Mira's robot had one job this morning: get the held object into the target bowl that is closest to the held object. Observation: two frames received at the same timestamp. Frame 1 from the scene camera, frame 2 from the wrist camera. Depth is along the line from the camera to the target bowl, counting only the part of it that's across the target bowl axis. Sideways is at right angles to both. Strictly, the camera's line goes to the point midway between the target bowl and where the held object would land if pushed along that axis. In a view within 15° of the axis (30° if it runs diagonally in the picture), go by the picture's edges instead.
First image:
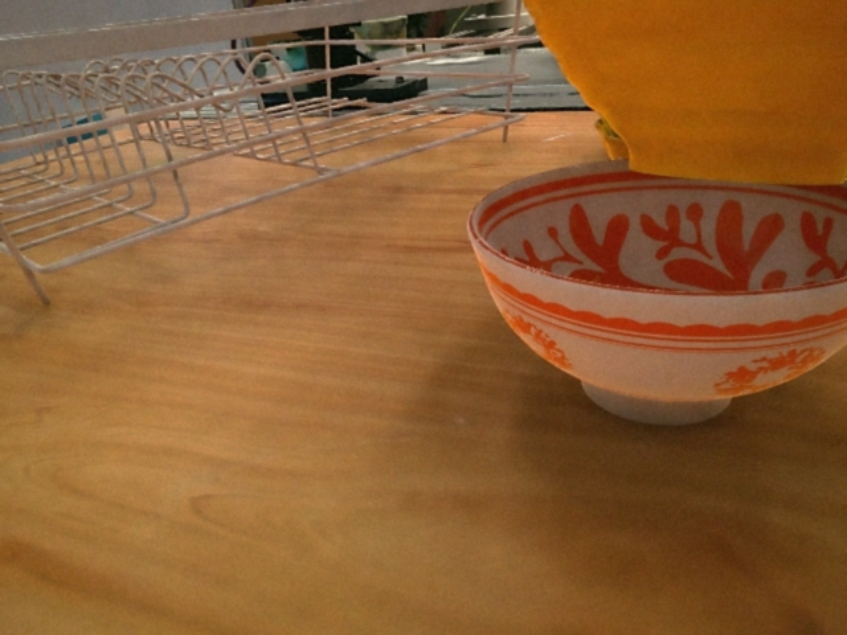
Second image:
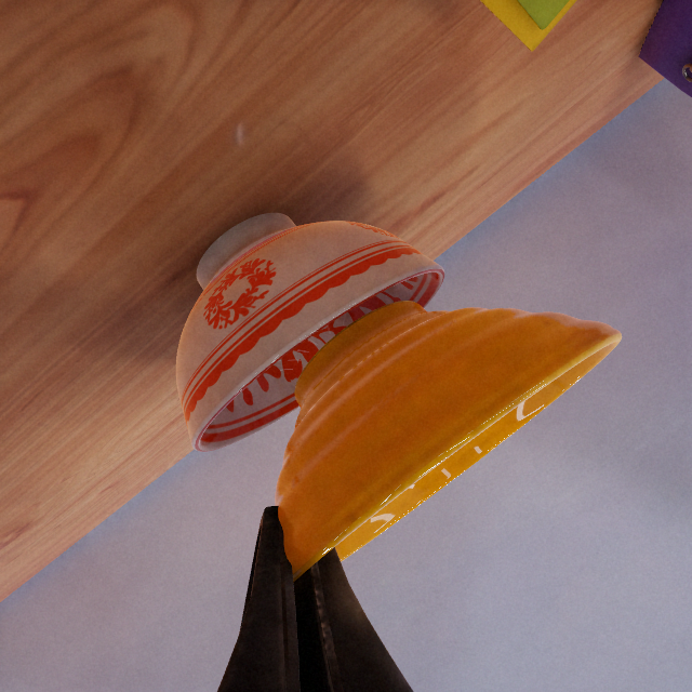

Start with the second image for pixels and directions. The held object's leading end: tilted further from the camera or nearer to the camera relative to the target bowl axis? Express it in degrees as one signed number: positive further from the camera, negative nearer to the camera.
12
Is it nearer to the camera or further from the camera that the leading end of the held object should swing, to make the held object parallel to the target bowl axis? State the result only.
nearer
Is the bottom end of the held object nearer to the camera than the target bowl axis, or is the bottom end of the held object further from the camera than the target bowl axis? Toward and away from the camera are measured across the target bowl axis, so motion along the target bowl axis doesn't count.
nearer
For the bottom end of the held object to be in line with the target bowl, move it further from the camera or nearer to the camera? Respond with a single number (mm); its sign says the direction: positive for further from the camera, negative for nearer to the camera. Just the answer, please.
14.7
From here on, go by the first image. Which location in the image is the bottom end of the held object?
[730, 174]
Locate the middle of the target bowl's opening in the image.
[670, 208]
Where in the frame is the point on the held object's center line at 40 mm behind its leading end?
[757, 21]
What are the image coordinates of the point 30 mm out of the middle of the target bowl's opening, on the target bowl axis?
[680, 98]
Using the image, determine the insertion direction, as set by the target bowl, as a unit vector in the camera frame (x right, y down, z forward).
[0.09, 0.88, 0.46]
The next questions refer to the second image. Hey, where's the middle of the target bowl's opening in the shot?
[327, 365]
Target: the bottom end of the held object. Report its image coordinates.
[360, 355]
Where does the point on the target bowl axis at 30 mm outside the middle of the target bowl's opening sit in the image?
[372, 428]
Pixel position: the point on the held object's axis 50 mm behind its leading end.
[450, 472]
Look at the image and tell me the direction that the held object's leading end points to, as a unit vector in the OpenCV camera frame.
[-0.56, -0.74, 0.39]
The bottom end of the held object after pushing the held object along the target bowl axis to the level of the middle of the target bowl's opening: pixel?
[349, 341]
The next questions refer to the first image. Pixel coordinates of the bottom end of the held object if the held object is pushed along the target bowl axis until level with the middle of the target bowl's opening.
[726, 197]
